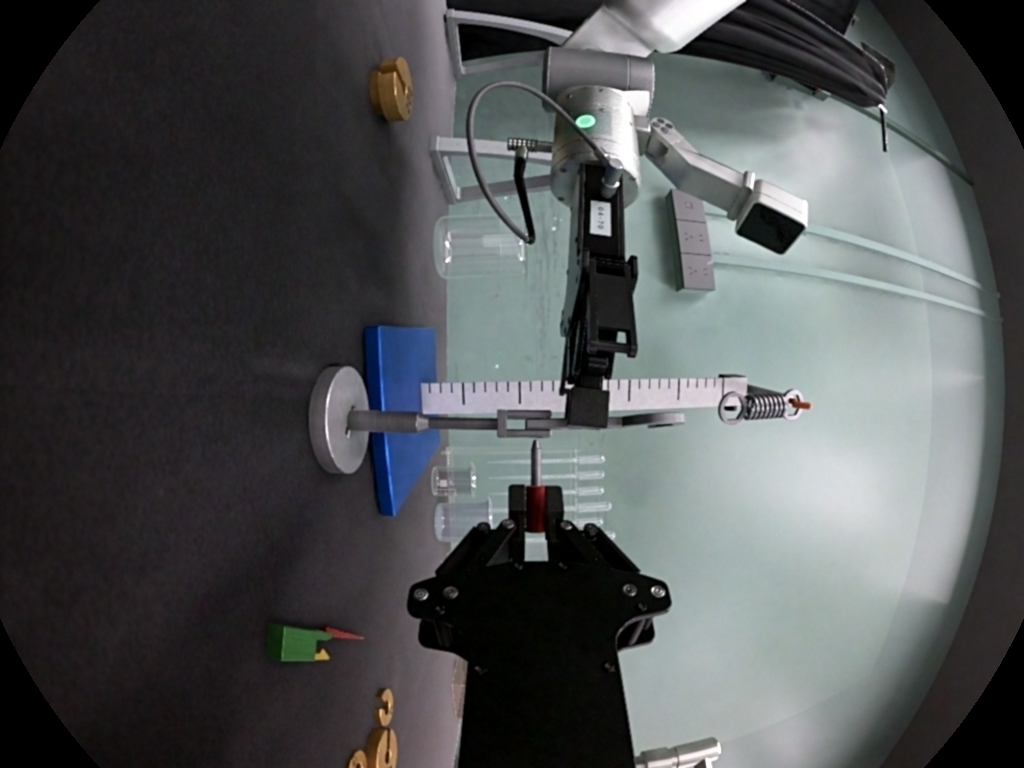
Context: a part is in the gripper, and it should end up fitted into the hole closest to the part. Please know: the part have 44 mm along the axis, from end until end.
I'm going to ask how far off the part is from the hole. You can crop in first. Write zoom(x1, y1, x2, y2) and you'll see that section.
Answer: zoom(490, 390, 590, 490)
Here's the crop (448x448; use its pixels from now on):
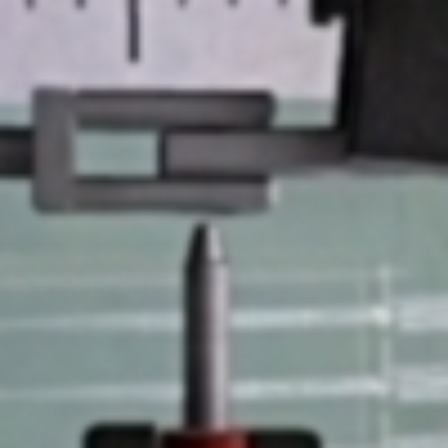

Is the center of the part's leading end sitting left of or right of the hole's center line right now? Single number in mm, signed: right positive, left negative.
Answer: 0
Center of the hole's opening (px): x=209, y=212
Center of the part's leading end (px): x=206, y=223
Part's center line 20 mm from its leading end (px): x=205, y=413
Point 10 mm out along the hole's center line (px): x=208, y=304
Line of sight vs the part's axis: 87.0°
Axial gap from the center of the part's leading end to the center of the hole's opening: 1 mm
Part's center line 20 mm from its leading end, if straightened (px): x=205, y=413
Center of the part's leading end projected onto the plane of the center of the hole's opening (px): x=206, y=209
